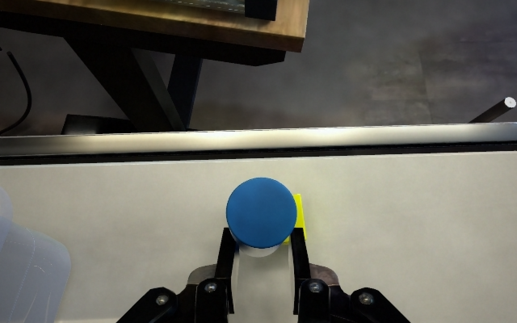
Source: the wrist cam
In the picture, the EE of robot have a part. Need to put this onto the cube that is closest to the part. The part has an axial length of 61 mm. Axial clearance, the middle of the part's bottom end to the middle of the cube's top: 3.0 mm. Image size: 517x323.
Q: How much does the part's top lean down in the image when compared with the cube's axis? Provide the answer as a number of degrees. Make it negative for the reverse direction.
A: -1
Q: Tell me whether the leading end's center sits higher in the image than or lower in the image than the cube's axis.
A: Lower
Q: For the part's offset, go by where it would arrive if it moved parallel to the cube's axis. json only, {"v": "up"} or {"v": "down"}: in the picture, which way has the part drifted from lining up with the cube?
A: {"v": "down"}
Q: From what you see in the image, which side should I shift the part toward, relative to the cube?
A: The right
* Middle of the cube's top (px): (280, 218)
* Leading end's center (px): (258, 230)
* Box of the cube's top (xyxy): [254, 193, 307, 245]
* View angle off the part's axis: 7 degrees
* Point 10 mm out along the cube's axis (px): (282, 216)
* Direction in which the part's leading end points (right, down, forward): [-0.04, 0.31, 0.95]
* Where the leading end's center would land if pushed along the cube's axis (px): (257, 230)
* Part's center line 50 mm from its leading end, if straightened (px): (262, 219)
